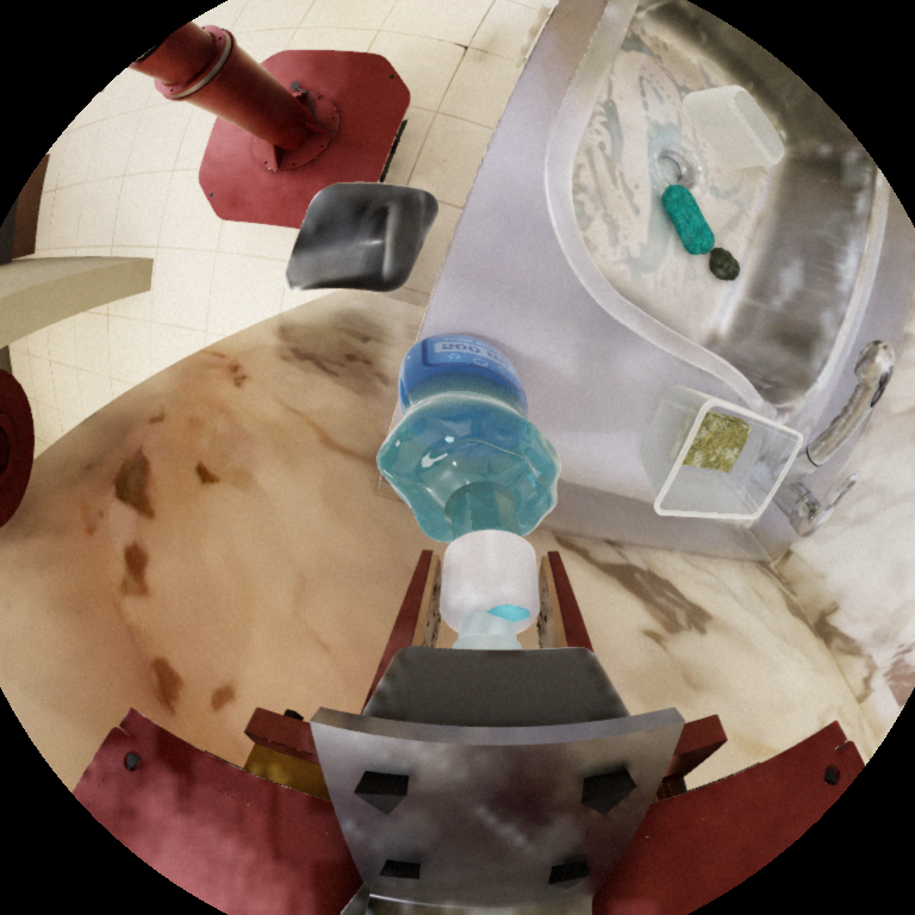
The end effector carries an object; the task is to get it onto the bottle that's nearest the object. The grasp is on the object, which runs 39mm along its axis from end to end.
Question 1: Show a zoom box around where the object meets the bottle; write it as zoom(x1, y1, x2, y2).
zoom(390, 480, 610, 700)
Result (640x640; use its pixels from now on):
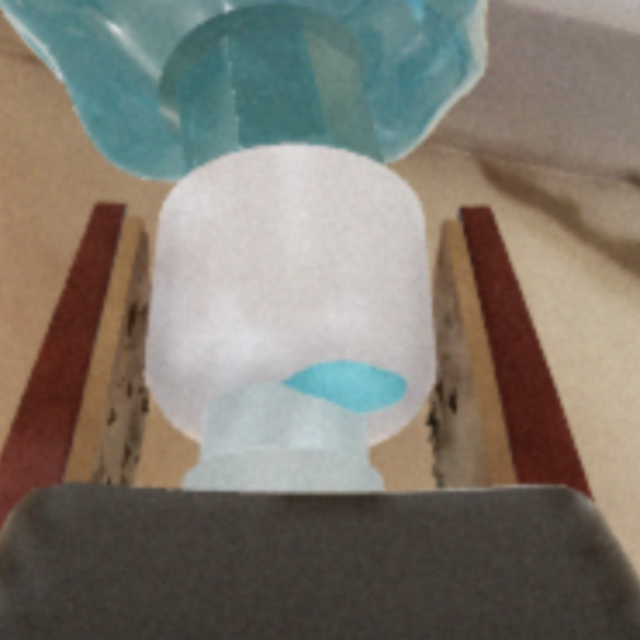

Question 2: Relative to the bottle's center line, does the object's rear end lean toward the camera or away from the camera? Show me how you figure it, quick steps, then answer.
If it were straight, the object would be seen about 49° from end-on
It's seen about 53° from end-on
Its rear end leans 53 - 49 = 4° away from the camera, so its leading end points toward the camera
=> away

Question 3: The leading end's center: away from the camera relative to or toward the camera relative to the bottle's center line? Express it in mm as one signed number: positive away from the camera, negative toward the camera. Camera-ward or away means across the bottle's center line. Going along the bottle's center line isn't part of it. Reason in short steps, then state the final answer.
Leading end at (291, 232), bottle at (286, 210)
Gap along the axis ≈ 4.0 mm
Pushed straight on, it lands at (287, 207)
Its miss has a component of 2.5 px toward the camera
Scale that way ≈ 5.53 px/mm
Offset = 2.5 / 5.53 = 0.5 mm
=> -0.5

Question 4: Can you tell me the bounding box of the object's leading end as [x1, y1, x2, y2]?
[159, 144, 423, 304]

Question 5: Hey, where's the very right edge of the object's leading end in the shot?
(424, 222)

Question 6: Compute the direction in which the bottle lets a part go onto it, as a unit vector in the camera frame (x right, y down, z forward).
[-0.06, -0.53, 0.85]

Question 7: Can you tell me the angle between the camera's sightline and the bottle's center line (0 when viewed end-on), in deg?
48

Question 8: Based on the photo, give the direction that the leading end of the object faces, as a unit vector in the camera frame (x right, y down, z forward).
[0.06, -0.59, 0.81]

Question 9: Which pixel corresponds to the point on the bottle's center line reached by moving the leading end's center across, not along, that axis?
(290, 235)
